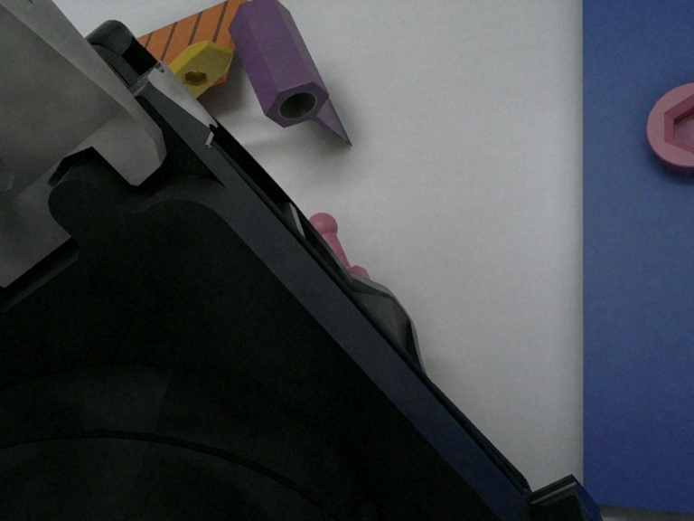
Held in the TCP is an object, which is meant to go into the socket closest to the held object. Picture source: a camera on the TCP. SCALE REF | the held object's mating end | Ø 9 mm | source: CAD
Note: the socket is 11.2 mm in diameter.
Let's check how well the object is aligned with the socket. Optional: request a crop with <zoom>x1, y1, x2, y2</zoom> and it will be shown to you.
<zoom>160, 40, 380, 260</zoom>
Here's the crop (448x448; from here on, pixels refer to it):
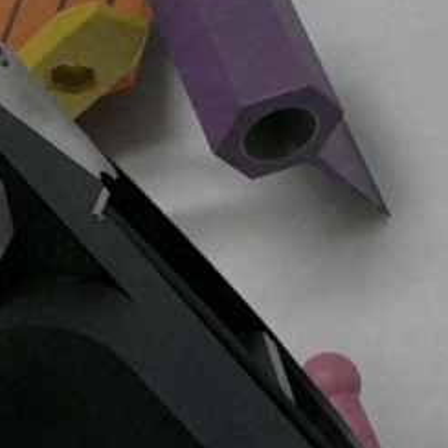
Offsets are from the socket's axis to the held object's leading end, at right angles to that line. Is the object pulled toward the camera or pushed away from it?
pushed
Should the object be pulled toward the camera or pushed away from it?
pulled
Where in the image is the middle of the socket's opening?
[279, 134]
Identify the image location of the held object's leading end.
[317, 357]
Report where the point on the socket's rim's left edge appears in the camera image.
[244, 150]
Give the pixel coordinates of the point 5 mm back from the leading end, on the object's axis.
[330, 387]
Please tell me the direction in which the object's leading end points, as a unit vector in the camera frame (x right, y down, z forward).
[-0.37, -0.84, 0.39]
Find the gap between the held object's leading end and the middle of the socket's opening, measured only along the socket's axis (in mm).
33.3 mm
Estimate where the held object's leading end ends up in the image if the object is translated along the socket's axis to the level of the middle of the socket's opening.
[237, 173]
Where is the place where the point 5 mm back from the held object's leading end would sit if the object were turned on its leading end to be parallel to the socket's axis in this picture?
[330, 387]
